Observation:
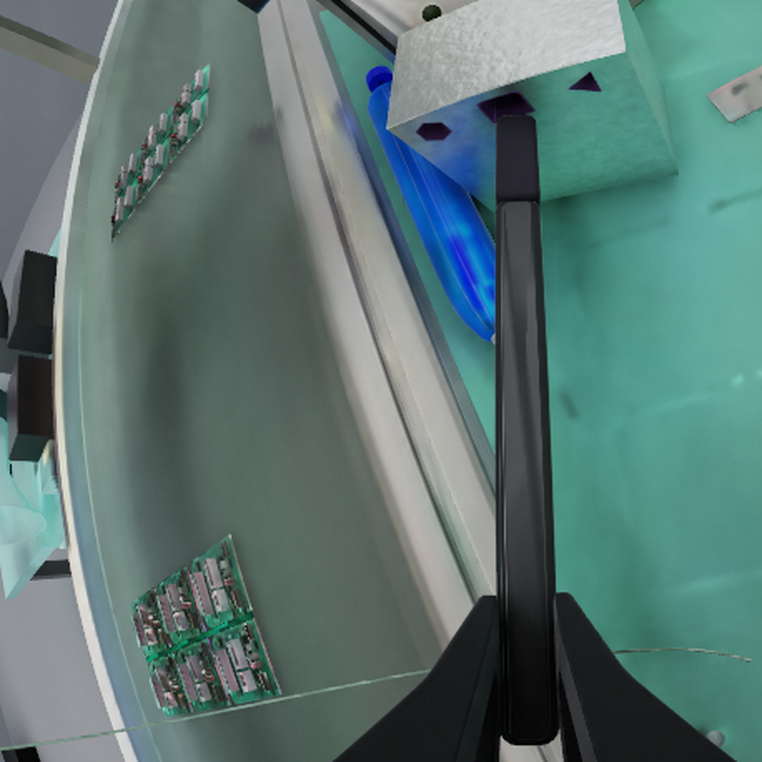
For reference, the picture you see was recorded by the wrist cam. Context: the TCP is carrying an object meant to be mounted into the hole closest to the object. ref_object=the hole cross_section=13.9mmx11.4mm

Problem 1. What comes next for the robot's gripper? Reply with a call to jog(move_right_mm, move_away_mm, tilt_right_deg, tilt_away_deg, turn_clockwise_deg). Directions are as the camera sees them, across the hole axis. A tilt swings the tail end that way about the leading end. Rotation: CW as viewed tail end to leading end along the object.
jog(-3.4, -5.0, 0, 14, -25)
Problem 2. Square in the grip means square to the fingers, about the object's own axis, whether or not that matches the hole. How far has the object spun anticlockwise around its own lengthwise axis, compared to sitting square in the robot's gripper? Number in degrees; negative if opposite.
0
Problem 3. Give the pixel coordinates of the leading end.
(516, 124)
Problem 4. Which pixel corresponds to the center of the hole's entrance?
(505, 107)
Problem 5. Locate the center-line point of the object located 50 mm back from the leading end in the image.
(518, 240)
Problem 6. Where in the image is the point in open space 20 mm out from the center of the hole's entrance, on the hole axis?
(505, 157)
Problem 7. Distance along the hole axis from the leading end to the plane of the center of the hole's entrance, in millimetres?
3.6 mm
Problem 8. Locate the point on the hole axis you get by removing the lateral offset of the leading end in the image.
(505, 115)
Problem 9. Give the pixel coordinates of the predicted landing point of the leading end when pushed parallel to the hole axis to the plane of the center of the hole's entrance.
(516, 116)
